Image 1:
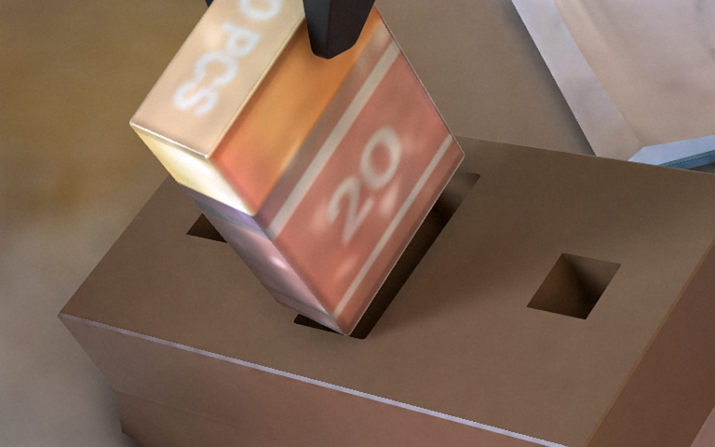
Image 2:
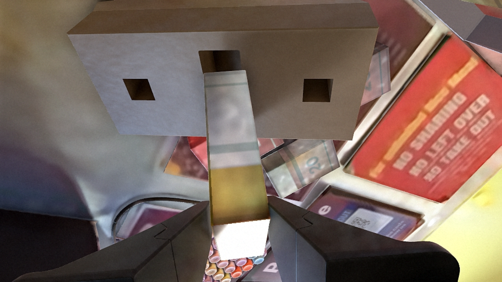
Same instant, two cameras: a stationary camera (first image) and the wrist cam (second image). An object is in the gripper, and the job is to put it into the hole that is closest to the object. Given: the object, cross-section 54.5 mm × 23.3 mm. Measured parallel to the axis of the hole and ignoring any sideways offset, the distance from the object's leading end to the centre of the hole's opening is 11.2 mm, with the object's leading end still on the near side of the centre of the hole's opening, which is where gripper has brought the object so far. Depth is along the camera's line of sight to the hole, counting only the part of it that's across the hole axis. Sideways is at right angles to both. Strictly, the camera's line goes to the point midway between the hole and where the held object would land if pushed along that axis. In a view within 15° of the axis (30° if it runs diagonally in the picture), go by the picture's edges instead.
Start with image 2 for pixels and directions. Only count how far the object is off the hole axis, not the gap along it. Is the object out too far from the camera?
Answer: Yes
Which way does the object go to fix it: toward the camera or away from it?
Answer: Toward the camera, 2 mm.
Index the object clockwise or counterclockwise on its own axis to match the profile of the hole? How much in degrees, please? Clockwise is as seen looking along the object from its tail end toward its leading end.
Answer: counterclockwise, 4.9°
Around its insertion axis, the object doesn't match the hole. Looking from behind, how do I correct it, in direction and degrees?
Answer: Counter-clockwise by 4.9°
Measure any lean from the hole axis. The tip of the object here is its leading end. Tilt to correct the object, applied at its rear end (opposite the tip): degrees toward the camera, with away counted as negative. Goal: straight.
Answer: 6.0°
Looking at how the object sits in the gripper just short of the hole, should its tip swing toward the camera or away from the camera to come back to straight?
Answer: Its tip should swing 6.0° away from the camera.
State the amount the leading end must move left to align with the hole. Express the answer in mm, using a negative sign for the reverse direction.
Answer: 4
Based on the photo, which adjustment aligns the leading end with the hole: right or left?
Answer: left
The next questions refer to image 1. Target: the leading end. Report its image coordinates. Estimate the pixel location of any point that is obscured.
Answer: (371, 228)
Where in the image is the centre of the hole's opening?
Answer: (387, 248)
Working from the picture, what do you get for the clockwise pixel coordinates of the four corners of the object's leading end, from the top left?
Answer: (392, 124), (466, 154), (349, 337), (275, 302)
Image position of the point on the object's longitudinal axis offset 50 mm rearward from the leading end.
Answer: (296, 123)
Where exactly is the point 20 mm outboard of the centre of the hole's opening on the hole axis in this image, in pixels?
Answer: (353, 193)
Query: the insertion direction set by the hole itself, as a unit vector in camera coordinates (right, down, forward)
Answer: [0.42, 0.67, 0.61]
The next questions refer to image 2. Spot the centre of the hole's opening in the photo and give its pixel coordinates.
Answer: (224, 90)
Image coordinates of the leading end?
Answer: (227, 104)
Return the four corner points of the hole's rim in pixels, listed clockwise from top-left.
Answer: (198, 50), (239, 50), (247, 123), (213, 122)
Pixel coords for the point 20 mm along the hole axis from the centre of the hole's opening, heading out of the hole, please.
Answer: (219, 110)
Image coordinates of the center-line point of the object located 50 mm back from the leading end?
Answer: (234, 175)
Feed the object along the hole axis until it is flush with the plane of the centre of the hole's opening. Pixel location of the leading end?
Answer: (229, 94)
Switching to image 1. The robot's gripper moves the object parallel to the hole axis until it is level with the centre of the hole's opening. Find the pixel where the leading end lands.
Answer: (389, 258)
